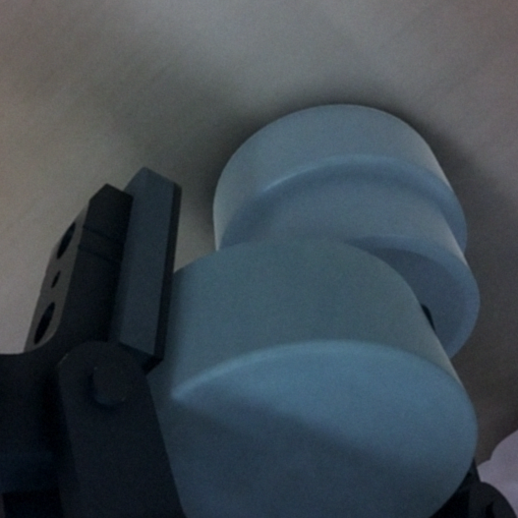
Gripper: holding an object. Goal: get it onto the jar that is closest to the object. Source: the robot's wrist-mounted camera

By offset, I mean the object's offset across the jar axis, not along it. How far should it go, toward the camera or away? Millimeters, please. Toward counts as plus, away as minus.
-6.7 mm
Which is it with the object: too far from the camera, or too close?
Too close to the camera, 6.7 mm.
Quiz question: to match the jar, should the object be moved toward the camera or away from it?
Away from it
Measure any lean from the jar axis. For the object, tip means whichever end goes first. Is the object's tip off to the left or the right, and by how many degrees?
The left, 4°
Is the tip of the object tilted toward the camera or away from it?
away
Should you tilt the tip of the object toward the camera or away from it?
toward
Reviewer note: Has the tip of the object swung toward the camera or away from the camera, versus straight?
The tip has swung 3° away from the camera.
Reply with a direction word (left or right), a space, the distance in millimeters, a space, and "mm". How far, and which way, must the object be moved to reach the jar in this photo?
right 17.1 mm
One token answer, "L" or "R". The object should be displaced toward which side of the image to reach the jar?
R
